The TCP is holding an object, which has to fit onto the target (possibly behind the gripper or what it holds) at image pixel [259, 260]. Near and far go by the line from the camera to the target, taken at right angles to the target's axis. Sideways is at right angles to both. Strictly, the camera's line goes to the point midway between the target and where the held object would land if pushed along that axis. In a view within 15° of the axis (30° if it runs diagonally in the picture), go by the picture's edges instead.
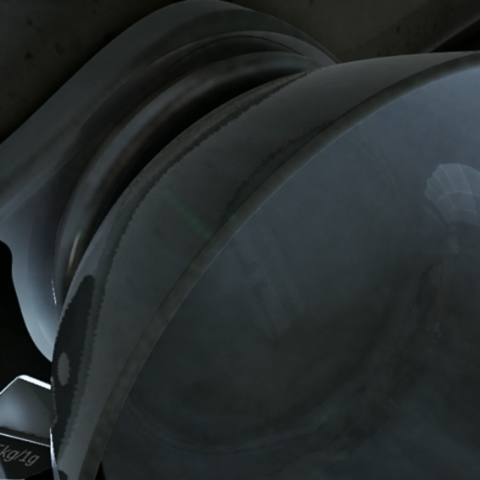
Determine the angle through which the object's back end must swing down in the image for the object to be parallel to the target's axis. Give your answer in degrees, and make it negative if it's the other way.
1
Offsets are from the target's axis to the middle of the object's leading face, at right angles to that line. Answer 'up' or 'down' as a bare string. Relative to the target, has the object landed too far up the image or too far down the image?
down
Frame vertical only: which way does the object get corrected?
Toward the top
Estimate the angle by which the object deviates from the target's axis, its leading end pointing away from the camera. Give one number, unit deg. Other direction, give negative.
10
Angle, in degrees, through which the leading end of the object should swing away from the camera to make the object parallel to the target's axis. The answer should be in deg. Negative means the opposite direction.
-10
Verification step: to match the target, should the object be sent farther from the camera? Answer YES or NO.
NO
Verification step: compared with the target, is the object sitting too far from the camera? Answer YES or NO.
YES
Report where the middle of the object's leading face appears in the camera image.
(278, 302)
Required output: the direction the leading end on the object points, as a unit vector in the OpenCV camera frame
[-0.54, -0.41, 0.73]
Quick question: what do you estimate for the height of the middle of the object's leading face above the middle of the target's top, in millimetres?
14.4 mm
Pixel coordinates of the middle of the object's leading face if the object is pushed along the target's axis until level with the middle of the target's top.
(254, 282)
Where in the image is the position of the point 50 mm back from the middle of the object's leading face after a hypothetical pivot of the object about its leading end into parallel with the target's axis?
(382, 391)
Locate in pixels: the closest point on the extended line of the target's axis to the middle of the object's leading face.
(284, 280)
